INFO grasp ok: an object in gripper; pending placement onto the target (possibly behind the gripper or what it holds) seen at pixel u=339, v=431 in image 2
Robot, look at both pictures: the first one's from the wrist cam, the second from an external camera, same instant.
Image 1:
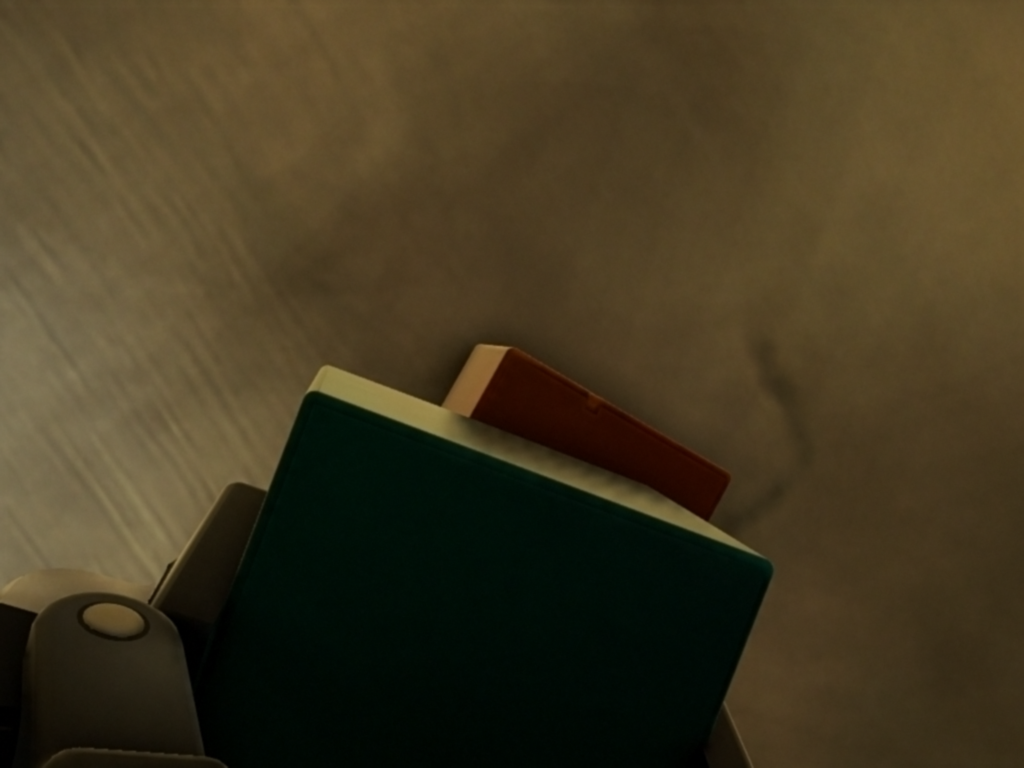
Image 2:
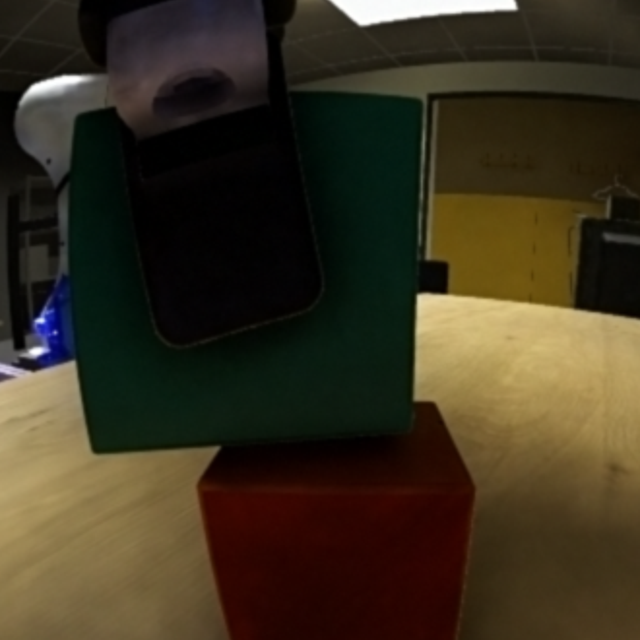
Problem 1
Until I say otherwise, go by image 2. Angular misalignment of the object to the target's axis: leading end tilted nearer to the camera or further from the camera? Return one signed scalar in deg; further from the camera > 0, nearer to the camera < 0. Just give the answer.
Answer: -1.1
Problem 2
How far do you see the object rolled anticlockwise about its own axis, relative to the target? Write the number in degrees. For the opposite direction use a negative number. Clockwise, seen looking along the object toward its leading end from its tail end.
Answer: 8.9
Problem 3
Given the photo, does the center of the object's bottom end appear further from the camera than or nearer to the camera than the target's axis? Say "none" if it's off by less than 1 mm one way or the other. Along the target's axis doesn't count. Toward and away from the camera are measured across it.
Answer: Further
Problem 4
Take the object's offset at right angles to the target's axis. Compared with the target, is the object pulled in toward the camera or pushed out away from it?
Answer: Pushed out
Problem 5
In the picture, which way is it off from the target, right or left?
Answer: left
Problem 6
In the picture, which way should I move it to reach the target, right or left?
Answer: right
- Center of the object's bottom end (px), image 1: (427, 592)
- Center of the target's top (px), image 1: (560, 529)
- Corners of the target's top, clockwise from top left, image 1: (511, 343), (739, 476), (608, 708), (374, 584)
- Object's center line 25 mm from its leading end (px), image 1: (438, 645)
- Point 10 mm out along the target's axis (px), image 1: (575, 542)
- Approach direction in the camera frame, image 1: [-0.15, -0.06, 0.99]
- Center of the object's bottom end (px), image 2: (257, 399)
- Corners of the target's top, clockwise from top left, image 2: (252, 397), (436, 398), (480, 484), (190, 483)
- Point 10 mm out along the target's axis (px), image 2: (338, 373)
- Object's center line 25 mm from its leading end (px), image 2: (251, 269)
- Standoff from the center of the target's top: 0.16 cm
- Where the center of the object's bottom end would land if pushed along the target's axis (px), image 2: (257, 407)
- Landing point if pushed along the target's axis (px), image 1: (426, 590)
